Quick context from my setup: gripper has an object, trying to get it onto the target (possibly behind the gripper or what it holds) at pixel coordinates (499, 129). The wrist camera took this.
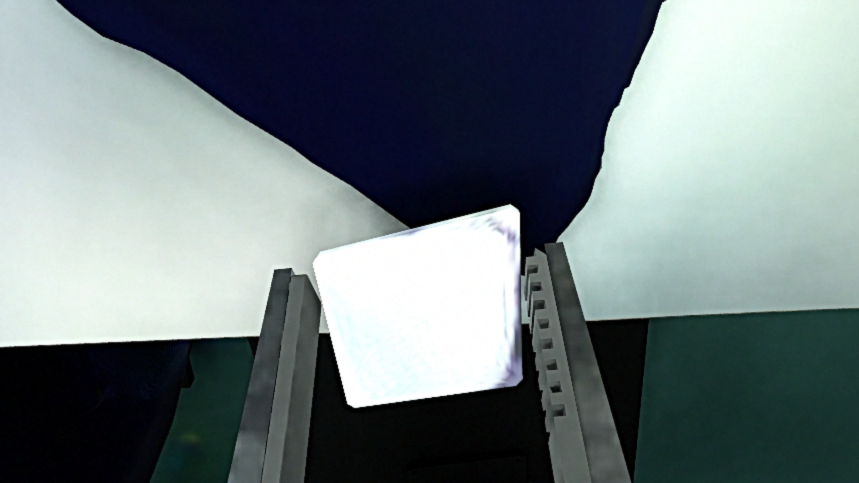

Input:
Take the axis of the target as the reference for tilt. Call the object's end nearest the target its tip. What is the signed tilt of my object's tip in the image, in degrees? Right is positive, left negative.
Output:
3°
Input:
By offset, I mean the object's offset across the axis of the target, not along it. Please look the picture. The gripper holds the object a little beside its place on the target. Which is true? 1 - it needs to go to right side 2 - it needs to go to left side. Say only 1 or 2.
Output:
1
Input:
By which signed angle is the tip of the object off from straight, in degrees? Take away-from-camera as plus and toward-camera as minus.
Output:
+3°
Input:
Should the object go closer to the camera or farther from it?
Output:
Closer
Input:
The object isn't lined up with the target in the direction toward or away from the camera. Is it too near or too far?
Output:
Too far
